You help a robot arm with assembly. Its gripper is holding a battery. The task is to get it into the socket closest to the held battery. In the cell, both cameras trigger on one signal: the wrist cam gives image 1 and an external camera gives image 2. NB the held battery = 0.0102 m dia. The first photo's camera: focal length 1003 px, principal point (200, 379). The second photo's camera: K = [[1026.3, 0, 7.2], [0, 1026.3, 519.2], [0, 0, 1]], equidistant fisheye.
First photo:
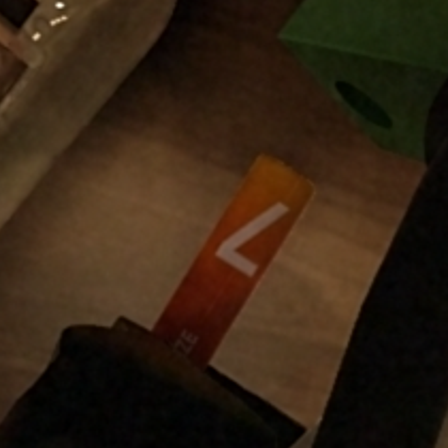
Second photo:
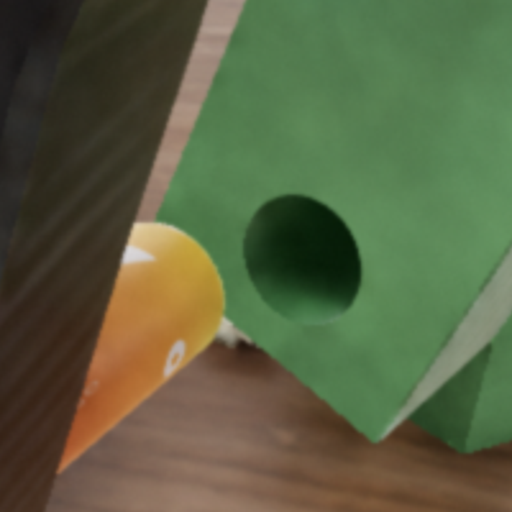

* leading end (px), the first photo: (289, 171)
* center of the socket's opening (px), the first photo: (363, 105)
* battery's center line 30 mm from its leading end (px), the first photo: (184, 340)
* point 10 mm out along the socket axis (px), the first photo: (322, 157)
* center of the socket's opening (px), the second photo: (300, 260)
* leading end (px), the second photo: (163, 287)
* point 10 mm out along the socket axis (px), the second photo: (234, 295)
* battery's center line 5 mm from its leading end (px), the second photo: (126, 314)
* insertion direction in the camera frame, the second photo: [0.69, -0.44, 0.57]
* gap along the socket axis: 14.9 mm
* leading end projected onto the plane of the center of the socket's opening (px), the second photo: (271, 236)
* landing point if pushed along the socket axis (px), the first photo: (351, 91)

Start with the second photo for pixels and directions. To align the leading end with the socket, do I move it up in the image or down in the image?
down

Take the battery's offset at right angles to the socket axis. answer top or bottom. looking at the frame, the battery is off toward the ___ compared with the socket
top

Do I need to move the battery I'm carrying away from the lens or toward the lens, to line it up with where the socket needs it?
I need to move it toward the lens.

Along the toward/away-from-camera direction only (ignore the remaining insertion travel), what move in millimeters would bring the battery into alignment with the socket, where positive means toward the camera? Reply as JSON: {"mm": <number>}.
{"mm": 1.5}

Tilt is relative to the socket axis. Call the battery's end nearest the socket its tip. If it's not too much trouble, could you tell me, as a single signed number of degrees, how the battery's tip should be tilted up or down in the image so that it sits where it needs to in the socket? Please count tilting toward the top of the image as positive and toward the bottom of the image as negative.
-6°

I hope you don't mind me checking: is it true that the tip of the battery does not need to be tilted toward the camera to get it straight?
No

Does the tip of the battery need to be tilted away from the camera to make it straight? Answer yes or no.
no
